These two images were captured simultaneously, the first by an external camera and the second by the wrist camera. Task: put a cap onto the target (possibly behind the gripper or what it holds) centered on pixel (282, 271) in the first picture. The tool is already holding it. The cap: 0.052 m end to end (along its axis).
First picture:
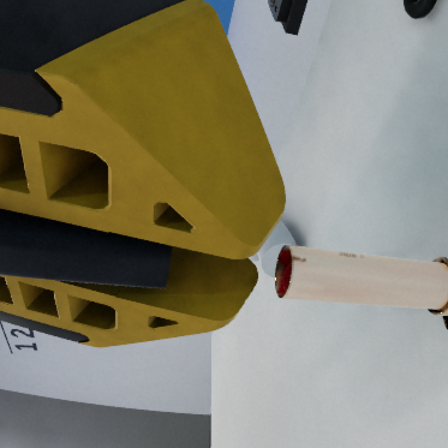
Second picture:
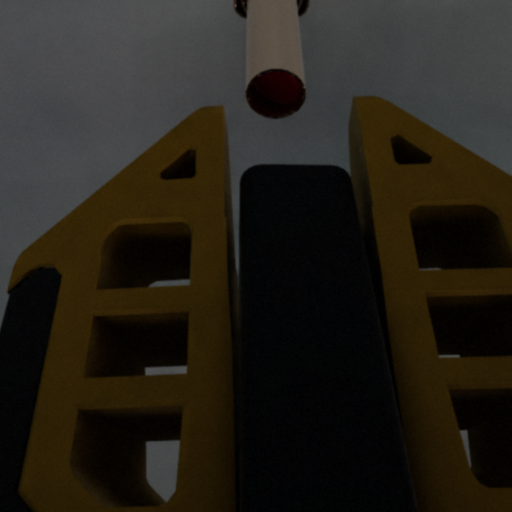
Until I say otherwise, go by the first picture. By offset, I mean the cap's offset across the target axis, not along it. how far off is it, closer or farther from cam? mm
farther, 5 mm
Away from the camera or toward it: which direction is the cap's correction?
Toward the camera.
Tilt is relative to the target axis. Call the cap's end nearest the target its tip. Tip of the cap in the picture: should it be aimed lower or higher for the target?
lower
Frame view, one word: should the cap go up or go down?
down
